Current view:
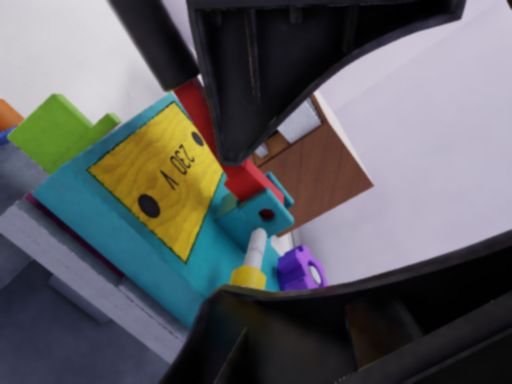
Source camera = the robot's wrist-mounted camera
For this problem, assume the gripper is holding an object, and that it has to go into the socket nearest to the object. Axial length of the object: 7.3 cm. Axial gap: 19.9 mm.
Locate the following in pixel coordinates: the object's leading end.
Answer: (260, 231)

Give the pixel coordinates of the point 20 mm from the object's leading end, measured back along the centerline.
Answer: (254, 256)

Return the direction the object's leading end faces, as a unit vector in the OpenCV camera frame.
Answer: [0.16, -0.50, 0.85]

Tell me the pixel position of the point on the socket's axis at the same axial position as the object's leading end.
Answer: (263, 237)

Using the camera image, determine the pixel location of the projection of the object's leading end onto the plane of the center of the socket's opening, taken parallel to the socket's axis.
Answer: (263, 211)

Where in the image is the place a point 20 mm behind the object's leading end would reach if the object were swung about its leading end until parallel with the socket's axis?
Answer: (256, 256)

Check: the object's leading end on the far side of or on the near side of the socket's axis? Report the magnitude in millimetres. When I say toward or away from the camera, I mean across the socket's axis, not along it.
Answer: 3.2 mm to the near side

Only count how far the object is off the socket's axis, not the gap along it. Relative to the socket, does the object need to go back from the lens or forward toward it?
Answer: Back from the lens, 3.2 mm.

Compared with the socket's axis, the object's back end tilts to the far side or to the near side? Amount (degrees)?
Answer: 1.7° to the far side

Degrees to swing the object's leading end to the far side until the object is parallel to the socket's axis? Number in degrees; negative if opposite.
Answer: +1.7

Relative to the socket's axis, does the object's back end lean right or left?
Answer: left

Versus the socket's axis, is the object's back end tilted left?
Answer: yes

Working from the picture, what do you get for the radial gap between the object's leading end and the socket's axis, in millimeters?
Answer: 3.9
